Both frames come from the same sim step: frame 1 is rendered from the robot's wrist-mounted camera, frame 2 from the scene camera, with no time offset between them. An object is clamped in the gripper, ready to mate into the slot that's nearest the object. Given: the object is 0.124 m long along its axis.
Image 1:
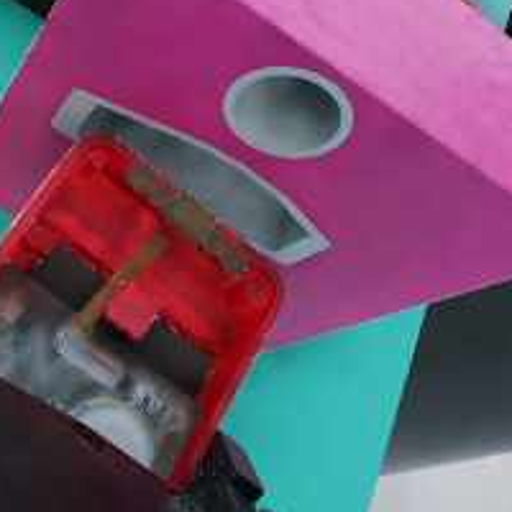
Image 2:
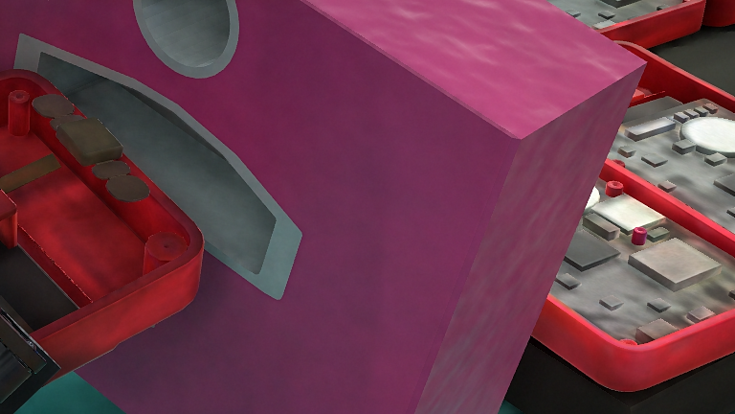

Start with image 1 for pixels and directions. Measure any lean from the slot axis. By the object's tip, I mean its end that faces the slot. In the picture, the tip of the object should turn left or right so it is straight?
left
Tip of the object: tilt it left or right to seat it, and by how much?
Left by 12.8°
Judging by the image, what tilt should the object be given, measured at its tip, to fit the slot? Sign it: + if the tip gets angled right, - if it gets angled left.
-12.8°
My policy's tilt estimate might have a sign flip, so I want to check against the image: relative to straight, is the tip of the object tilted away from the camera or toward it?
The tip is tilted toward the camera.
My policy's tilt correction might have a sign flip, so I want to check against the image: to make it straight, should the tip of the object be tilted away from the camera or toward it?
The tip should be tilted away from the camera.
